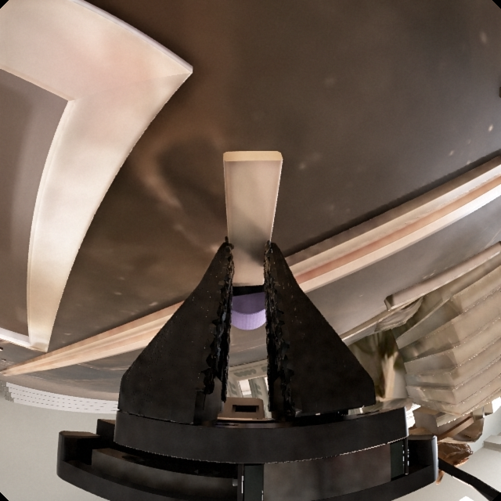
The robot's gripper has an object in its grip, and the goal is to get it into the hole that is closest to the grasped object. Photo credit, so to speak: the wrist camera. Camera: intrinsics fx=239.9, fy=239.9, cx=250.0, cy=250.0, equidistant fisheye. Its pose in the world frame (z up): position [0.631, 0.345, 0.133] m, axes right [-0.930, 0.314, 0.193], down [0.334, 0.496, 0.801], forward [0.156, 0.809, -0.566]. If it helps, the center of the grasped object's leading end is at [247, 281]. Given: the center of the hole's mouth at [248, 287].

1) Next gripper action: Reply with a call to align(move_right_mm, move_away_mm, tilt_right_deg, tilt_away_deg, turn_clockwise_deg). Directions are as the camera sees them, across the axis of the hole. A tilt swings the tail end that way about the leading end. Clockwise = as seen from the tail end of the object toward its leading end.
align(0.4, -0.3, 0, 0, -6)
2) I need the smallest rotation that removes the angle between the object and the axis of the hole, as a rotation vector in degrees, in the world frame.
[0, 0, 0]
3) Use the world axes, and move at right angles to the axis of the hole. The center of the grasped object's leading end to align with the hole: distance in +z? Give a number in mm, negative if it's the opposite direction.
0
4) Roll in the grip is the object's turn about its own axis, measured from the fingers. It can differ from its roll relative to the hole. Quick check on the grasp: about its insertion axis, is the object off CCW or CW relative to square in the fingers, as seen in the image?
CCW
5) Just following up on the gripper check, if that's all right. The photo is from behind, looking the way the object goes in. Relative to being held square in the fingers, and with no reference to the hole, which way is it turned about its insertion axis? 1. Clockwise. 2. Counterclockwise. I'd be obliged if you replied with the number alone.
2
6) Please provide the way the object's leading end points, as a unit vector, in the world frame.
[0.35, 0.94, 0.00]
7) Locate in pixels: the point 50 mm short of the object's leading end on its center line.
[250, 221]
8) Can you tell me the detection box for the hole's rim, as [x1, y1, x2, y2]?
[230, 279, 266, 296]
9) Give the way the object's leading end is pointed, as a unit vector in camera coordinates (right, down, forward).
[-0.03, 0.58, 0.82]
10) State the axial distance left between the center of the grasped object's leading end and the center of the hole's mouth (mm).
8 mm
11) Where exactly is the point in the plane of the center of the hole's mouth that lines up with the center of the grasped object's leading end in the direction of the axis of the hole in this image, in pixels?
[247, 287]
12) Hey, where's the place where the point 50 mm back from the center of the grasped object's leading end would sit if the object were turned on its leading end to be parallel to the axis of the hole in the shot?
[249, 221]
